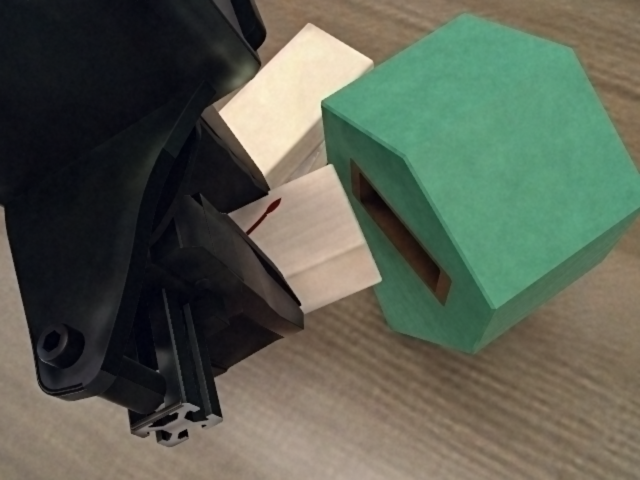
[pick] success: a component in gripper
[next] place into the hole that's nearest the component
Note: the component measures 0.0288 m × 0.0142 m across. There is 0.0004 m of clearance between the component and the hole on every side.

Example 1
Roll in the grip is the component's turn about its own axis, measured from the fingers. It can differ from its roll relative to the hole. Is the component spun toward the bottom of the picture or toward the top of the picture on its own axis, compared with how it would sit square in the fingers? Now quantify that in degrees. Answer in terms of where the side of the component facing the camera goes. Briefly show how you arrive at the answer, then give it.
Across its leading end, its midline runs from (347, 198) to (365, 240)
Square in the fingers, that would run from (348, 202) to (364, 236)
So it's rolled about 11° toward the top of the picture
=> up, 11 deg
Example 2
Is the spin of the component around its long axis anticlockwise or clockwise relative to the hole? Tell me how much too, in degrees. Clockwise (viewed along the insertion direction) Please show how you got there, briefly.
Across its leading end, its midline runs from (347, 198) to (365, 240)
Matched to the hole, that would run from (351, 208) to (361, 230)
So it's rolled about 24° anticlockwise
=> anticlockwise, 24 deg
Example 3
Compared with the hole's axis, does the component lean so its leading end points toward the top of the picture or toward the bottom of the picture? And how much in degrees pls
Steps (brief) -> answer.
Leading end at (356, 219)
20 mm back along its center line: (276, 254)
If it were straight, that would be at (283, 267)
The difference has a component of 15.4 px toward the top of the picture
At about 4.42 px/mm, that's 15.4 / 4.42 = 3.5 mm
Its back end leans asin(3.5 / 20) = 10° that way, so its leading end points toward the bottom of the picture
=> down, 10 deg
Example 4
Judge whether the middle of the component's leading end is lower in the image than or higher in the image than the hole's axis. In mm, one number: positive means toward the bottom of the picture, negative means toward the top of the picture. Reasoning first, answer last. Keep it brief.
Leading end at (356, 219), hole at (397, 232)
Gap along the axis ≈ 6.2 mm
Pushed straight in, it lands at (378, 205)
Its miss has a component of 33.1 px toward the top of the picture
Scale that way ≈ 4.38 px/mm
Offset = 33.1 / 4.38 = 7.6 mm
=> -7.6
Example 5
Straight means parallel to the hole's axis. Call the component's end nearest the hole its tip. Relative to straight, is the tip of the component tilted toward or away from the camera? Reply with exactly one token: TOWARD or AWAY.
TOWARD
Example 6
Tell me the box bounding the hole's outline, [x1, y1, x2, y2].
[359, 170, 440, 293]
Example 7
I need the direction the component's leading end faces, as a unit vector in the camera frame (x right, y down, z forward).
[0.91, -0.40, -0.07]
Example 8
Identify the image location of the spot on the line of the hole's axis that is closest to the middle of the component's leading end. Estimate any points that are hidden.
(375, 247)
